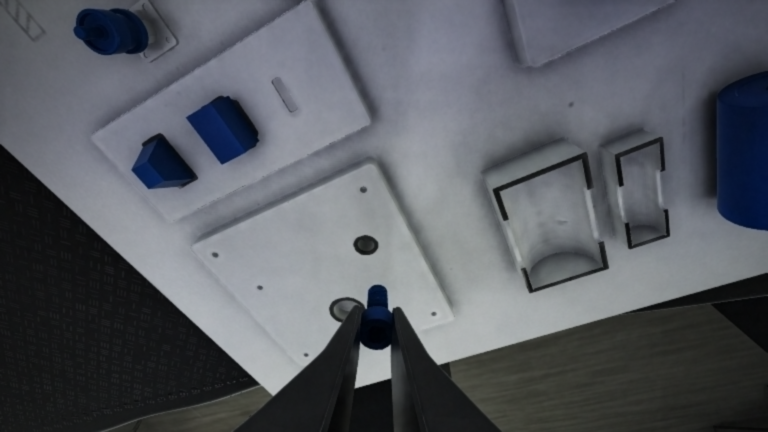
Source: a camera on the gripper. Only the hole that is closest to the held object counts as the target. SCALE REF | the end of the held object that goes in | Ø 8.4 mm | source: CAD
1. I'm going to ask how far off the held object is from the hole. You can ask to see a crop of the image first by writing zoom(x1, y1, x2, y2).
zoom(260, 170, 460, 370)
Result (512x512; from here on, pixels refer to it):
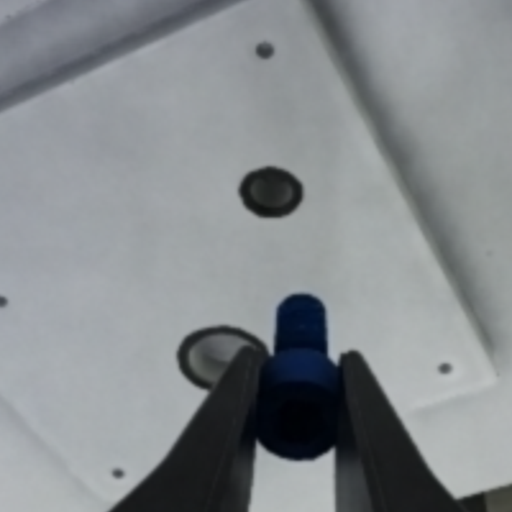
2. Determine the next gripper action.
Tilt the held object's tail end 13° away from the camera, pivoting on its leading end. Shift the held object 7.4 mm left and 1.4 mm away from the camera. Then guide it straight in.
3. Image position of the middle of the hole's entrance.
(271,193)
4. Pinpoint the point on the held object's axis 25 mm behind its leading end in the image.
(297,408)
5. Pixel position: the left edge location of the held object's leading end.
(276,311)
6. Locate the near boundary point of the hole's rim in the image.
(272,175)
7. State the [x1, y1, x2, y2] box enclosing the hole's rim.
[249, 175, 292, 210]
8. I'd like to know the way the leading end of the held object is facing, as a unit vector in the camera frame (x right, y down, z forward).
[0.00, -0.29, 0.96]
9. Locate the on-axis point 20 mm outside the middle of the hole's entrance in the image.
(263,255)
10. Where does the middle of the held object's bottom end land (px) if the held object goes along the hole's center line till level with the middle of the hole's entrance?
(308,190)
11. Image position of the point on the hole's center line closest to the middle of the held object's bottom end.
(256,316)
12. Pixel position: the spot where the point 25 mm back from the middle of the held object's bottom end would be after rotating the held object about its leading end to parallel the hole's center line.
(294,438)
